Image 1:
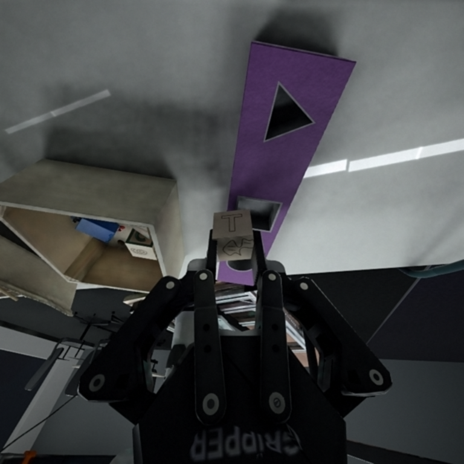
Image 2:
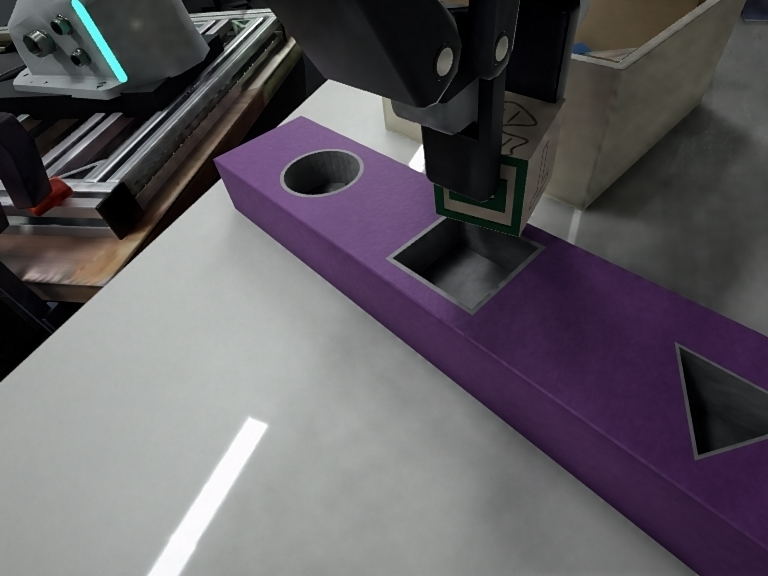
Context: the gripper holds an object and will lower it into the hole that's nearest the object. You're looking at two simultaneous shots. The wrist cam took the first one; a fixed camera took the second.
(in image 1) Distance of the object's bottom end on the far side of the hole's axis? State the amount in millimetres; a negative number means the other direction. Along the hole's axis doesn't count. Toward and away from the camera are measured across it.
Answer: 0.7
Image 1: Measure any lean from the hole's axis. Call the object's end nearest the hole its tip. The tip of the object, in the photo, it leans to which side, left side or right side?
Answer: left
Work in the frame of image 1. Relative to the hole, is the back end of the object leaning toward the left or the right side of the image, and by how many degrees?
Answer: Toward the right side, 5.6 degrees
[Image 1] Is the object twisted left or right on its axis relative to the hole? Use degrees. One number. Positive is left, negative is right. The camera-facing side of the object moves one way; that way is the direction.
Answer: 14.8
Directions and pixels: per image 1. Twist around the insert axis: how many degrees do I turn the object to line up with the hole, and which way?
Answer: 14.8°, clockwise
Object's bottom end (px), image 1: (233,223)
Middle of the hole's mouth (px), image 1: (255,215)
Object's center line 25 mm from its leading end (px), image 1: (234,245)
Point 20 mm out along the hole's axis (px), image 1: (255,231)
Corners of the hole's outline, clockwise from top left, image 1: (239,197), (280,204), (269,231), (234,225)
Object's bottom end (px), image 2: (493,196)
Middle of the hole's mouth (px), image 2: (464,253)
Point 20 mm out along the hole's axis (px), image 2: (466,205)
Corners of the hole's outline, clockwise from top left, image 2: (392,258), (459,207), (538,247), (470,309)
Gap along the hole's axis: 10.9 mm
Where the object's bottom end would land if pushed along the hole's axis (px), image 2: (491,221)
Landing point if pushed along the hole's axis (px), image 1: (234,215)
